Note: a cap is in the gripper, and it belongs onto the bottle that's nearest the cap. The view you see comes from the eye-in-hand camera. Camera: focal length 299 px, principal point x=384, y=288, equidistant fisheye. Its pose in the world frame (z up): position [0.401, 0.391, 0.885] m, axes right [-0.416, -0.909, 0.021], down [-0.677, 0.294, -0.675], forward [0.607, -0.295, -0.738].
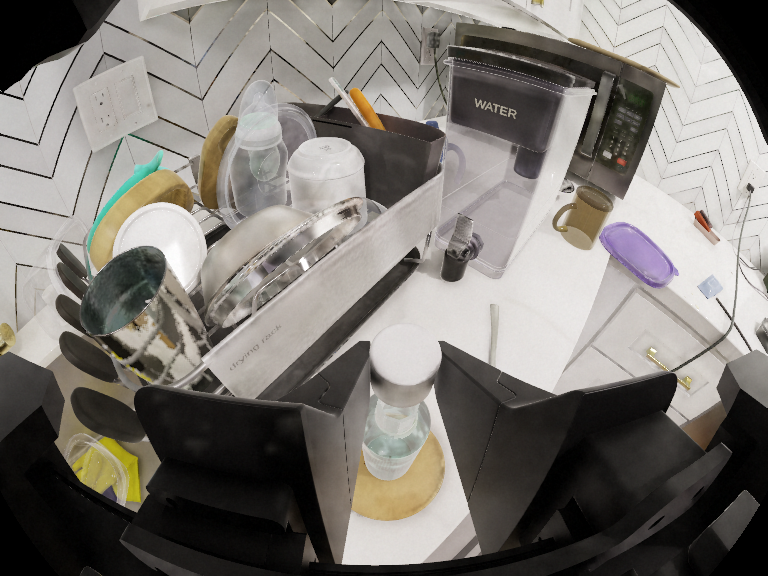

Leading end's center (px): x=401, y=378
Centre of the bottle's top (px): x=398, y=402
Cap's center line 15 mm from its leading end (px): x=404, y=360
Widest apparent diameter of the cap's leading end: 63 px
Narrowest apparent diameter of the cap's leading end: 56 px
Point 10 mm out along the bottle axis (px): x=400, y=393
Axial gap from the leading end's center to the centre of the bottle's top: 17 mm
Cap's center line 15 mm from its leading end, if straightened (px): x=405, y=359
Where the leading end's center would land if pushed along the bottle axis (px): x=398, y=395

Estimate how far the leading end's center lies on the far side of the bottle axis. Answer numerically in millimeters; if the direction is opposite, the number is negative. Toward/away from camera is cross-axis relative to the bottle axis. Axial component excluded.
3

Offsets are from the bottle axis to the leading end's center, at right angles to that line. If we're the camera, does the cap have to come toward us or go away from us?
toward us

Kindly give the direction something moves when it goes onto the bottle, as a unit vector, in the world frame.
[0.00, 0.00, -1.00]

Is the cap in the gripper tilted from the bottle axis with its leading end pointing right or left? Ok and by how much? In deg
0.4 deg right

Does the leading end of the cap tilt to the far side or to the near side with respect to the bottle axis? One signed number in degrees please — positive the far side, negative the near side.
1.4

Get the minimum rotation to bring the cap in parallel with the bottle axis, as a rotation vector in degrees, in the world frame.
[1, 1, 0]

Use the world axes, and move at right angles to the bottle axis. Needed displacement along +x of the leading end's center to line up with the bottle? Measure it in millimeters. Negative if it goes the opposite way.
-3
